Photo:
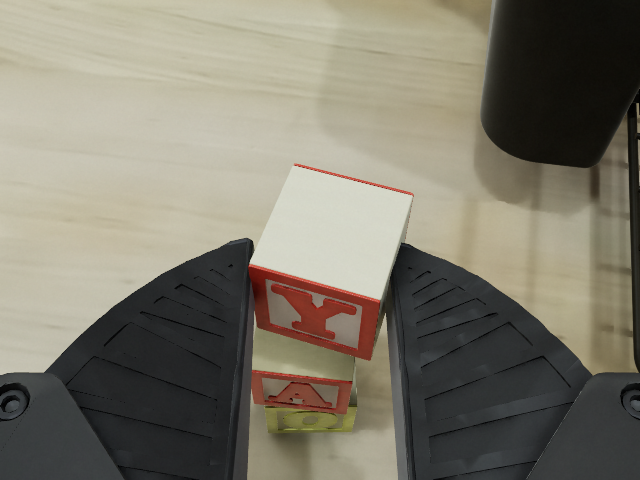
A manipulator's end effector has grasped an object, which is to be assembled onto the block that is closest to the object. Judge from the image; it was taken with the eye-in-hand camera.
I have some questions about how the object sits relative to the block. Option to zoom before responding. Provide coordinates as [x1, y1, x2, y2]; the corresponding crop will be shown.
[180, 180, 430, 430]
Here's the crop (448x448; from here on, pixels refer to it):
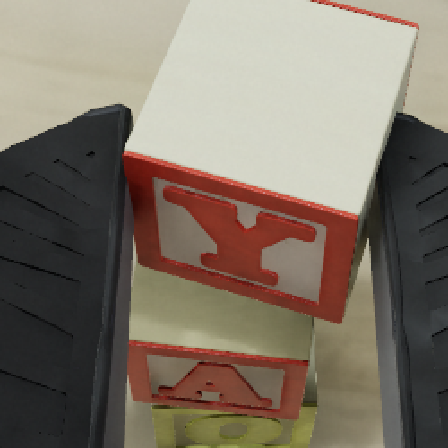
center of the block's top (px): (227, 265)
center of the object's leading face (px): (271, 203)
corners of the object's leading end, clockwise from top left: (208, 94), (396, 145), (341, 325), (137, 265)
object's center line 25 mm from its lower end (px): (275, 104)
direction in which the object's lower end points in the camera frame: [-0.01, 0.56, 0.83]
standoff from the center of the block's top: 2.6 cm
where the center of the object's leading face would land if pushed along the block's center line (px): (264, 275)
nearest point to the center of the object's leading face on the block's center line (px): (228, 192)

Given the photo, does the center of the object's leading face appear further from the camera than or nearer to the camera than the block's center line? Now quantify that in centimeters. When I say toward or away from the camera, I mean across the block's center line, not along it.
nearer, 0.1 cm

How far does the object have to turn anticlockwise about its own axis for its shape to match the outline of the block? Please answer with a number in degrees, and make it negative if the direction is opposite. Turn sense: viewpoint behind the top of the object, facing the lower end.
11

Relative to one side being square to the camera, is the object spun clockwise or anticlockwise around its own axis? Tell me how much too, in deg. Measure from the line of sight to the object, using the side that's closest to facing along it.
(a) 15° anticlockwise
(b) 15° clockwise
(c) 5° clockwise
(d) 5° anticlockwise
b

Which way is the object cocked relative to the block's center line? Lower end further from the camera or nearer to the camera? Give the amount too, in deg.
nearer, 4°

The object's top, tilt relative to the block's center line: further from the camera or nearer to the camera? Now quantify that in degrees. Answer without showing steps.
further, 4°

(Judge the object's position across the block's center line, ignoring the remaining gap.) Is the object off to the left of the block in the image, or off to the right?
It's off to the right.

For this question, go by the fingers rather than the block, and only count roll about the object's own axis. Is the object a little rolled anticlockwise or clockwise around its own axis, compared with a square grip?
clockwise
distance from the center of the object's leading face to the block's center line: 0.6 cm
